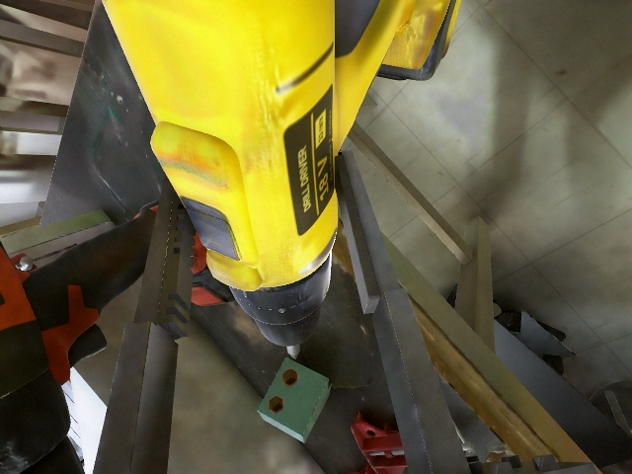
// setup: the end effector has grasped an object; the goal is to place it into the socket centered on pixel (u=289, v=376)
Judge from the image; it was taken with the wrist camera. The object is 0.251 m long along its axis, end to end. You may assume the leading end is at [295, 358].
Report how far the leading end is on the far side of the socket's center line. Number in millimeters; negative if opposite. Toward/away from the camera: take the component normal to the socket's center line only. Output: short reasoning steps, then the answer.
Leading end at [295, 358], socket at [289, 376]
Gap along the axis ≈ 58.6 mm
Pushed straight in, it lands at [299, 379]
Its miss has a component of 5.5 px closer to the camera
Scale that way ≈ 1.12 px/mm
Offset = 5.5 / 1.12 = 4.9 mm
Final answer: -4.9
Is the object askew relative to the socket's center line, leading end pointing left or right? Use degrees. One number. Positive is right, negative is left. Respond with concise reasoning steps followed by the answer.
Leading end at [295, 358]
50 mm back along its center line: [290, 332]
If it were straight, that would be at [290, 332]
The difference has a component of 0.6 px left
At about 1.52 px/mm, that's 0.6 / 1.52 = 0.4 mm
Its rear end leans asin(0.4 / 50) = 0° that way
Final answer: 0
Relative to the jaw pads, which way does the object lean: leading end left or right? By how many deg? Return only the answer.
1° right
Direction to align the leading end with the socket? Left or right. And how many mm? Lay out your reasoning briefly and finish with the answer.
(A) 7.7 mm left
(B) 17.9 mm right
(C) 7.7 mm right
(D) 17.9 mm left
Leading end at [295, 358], socket at [289, 376]
Gap along the axis ≈ 58.6 mm
Pushed straight in, it lands at [299, 379]
Its miss has a component of 8.5 px right
Scale that way ≈ 1.1 px/mm
Offset = 8.5 / 1.1 = 7.7 mm
Final answer: A
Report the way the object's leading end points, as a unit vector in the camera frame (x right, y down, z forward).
[0.02, 0.63, 0.78]
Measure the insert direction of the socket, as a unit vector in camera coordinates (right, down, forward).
[0.01, 0.63, 0.78]
